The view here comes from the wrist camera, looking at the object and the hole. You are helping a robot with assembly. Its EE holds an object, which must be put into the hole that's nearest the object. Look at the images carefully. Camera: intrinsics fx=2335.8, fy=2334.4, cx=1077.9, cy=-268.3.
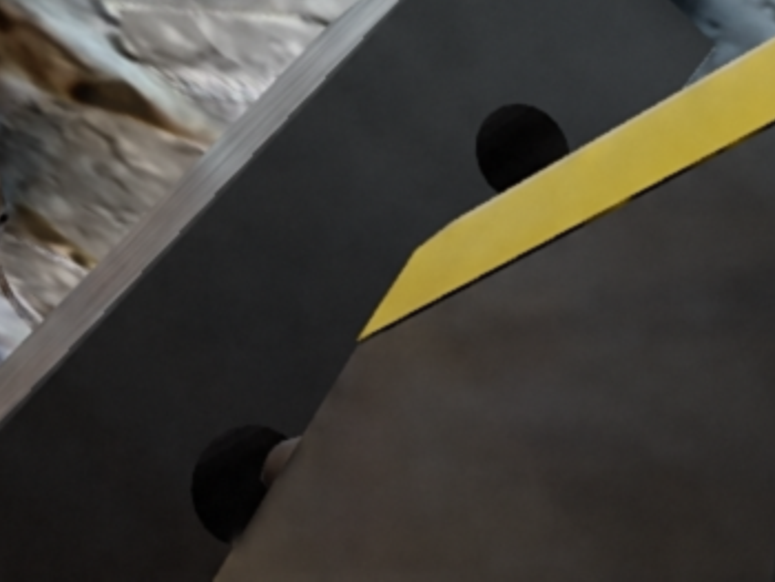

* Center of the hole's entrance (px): (251,486)
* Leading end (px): (260,478)
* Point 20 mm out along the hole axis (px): (350,432)
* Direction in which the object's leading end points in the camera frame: [-0.64, 0.33, 0.70]
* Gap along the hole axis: 2.3 mm
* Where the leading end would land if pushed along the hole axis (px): (249,484)
